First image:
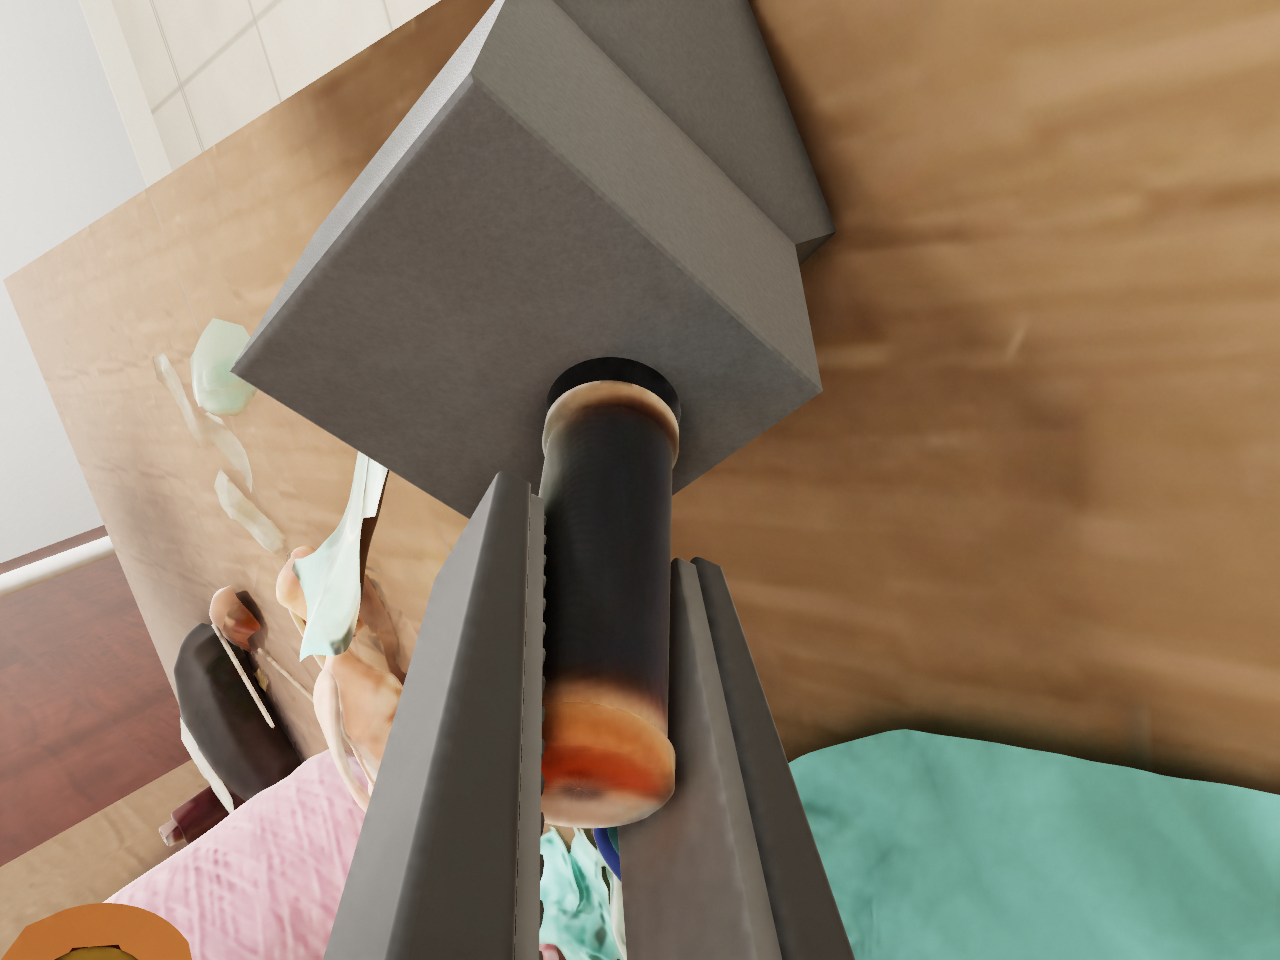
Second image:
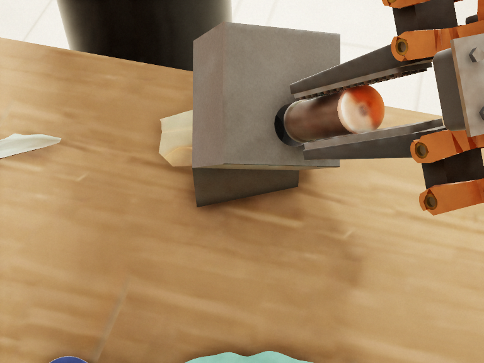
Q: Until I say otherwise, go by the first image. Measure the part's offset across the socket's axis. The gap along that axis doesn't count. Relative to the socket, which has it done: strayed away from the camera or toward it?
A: toward
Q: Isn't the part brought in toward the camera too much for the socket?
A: Yes
